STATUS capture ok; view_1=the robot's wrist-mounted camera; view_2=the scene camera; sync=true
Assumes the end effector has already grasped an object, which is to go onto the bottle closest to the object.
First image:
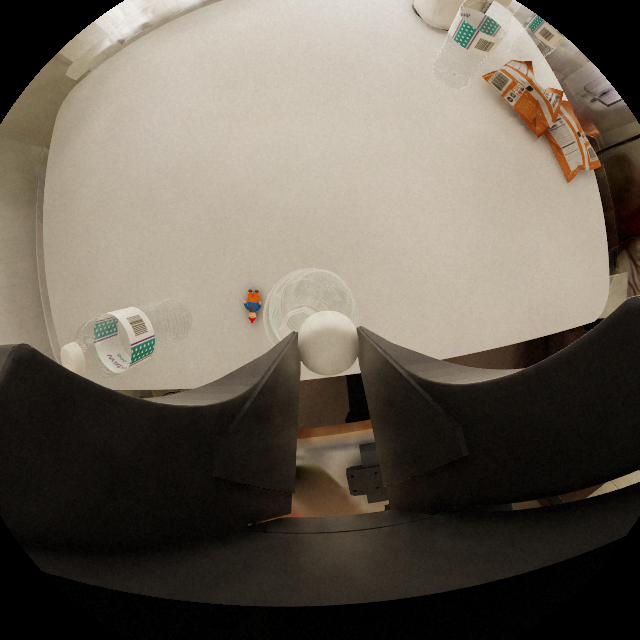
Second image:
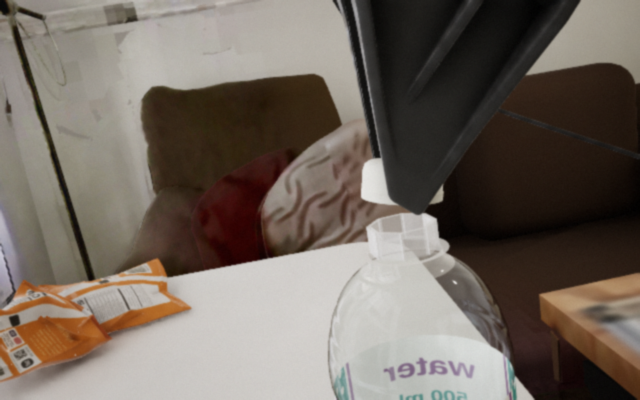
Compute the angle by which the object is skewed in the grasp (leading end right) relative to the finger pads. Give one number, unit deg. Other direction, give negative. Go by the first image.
0
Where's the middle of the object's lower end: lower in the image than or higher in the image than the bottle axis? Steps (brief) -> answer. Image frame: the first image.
Leading end at [327, 339], bottle at [301, 332]
Gap along the axis ≈ 5.2 mm
Pushed straight on, it lands at [328, 336]
Its miss has a component of 3.9 px down in the image
Scale that way ≈ 1.96 px/mm
Offset = 3.9 / 1.96 = 2.0 mm
Answer: lower
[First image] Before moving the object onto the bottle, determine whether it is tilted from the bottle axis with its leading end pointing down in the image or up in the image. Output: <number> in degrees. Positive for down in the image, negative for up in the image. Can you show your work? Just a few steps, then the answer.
Leading end at [327, 339]
10 mm back along its center line: [328, 348]
If it were straight, that would be at [327, 344]
The difference has a component of 3.6 px down in the image
At about 2.17 px/mm, that's 3.6 / 2.17 = 1.7 mm
Its tail end leans asin(1.7 / 10) = 10° that way, so its leading end points up in the image
Answer: -10
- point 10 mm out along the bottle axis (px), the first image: [298, 337]
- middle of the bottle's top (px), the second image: [400, 223]
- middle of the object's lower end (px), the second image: [401, 197]
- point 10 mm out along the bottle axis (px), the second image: [397, 194]
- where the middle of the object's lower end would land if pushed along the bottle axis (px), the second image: [403, 211]
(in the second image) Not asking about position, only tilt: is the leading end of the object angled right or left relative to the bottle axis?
left
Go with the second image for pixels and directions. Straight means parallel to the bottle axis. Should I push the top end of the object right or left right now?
Left
